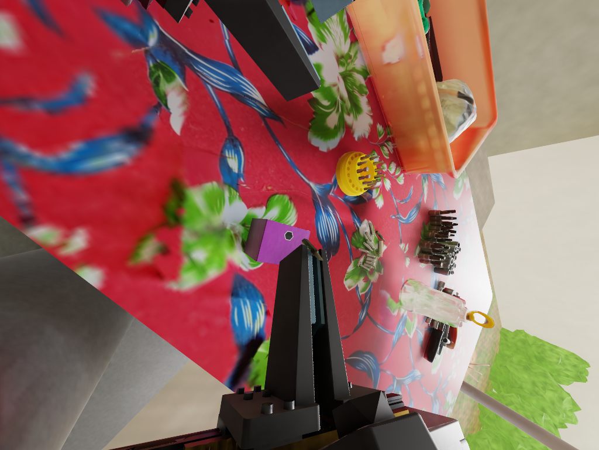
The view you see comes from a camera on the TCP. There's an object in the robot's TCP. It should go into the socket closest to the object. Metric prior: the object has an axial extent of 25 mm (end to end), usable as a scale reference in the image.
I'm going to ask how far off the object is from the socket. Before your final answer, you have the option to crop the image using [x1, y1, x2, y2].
[250, 190, 350, 290]
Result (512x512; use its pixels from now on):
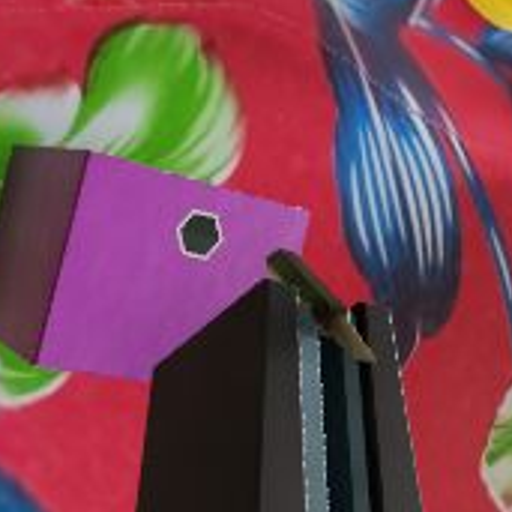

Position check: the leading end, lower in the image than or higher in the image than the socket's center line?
Lower

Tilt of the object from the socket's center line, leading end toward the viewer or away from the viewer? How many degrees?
6° away

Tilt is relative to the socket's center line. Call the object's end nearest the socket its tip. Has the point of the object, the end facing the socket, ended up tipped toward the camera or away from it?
Away from it

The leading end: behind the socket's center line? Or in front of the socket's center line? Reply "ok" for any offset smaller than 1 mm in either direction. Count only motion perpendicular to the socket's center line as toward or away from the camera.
In front

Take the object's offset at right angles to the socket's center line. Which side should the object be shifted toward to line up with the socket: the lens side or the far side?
the far side

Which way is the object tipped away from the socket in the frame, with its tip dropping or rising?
rising

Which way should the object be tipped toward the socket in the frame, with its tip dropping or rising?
dropping
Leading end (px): (280, 261)
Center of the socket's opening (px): (200, 234)
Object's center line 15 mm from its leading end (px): (327, 314)
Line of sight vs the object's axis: 32°
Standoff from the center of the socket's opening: 0.0315 m
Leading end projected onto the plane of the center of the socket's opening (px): (173, 235)
